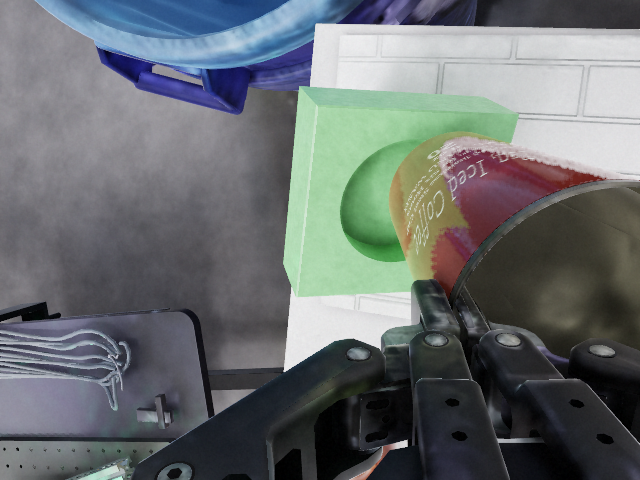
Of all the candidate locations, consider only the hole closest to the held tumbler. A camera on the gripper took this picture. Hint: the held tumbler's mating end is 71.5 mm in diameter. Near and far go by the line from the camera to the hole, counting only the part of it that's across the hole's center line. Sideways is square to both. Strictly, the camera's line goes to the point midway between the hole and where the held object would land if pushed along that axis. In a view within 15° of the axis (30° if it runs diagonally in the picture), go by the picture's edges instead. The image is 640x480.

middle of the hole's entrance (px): [404, 204]
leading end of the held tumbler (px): [452, 196]
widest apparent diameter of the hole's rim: 136 px
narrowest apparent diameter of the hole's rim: 111 px
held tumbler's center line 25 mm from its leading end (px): [467, 210]
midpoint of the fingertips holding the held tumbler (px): [435, 307]
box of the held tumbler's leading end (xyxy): [388, 131, 517, 256]
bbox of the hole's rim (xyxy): [340, 139, 466, 262]
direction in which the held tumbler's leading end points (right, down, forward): [-0.06, -0.34, 0.94]
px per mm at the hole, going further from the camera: 1.5
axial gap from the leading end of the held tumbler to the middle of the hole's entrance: 24 mm
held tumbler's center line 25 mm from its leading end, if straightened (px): [476, 217]
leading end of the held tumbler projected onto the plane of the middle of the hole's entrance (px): [433, 179]
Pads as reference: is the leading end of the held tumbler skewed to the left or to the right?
left
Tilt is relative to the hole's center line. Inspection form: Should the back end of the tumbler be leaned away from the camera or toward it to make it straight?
The back end should be leaned 14° away from the camera.
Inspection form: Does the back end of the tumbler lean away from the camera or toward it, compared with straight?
The back end leans 14° toward the camera.
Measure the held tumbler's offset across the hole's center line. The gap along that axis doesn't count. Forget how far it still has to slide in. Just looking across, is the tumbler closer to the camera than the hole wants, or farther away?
farther away
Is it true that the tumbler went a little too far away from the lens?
Yes
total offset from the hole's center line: 21 mm
